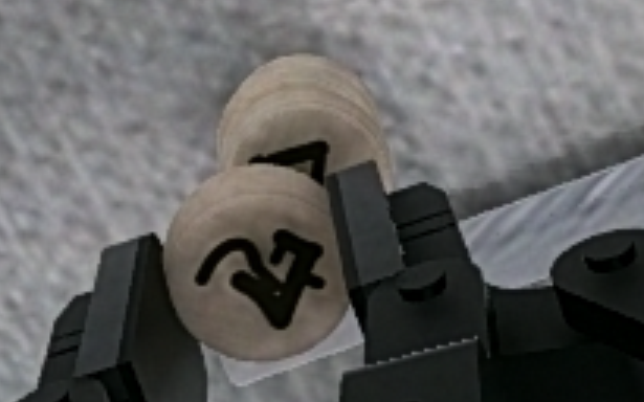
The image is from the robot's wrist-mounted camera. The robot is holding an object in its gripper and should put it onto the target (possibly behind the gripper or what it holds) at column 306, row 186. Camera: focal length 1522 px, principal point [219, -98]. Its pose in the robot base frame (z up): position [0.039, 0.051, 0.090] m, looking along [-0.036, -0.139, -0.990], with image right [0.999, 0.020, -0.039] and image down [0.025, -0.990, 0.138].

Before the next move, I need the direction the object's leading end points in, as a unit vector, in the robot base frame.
[-0.05, 0.12, -0.99]
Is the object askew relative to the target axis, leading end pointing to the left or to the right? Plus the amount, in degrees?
3° left
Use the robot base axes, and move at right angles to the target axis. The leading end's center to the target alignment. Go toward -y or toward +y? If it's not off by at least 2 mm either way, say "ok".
+y
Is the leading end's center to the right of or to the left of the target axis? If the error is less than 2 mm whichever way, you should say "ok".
Left
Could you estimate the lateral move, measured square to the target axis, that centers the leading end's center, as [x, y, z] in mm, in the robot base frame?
[6.5, 2.4, 0.0]
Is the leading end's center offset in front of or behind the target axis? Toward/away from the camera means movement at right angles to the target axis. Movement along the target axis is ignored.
Behind
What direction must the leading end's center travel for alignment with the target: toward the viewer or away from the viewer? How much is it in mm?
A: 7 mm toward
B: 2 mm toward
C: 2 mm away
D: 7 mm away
B
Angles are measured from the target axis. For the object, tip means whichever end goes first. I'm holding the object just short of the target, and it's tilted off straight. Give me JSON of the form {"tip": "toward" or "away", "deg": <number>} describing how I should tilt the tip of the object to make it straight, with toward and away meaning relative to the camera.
{"tip": "away", "deg": 7}
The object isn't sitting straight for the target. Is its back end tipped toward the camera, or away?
Away
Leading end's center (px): [259, 242]
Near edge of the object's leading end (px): [258, 159]
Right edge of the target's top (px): [389, 186]
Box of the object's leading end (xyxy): [170, 160, 348, 321]
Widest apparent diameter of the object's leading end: 179 px
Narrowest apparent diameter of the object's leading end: 161 px
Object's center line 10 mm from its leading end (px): [261, 279]
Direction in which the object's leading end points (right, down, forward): [-0.01, -0.26, 0.97]
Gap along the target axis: 16 mm
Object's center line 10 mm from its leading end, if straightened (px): [258, 270]
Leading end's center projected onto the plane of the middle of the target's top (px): [260, 201]
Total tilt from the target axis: 7°
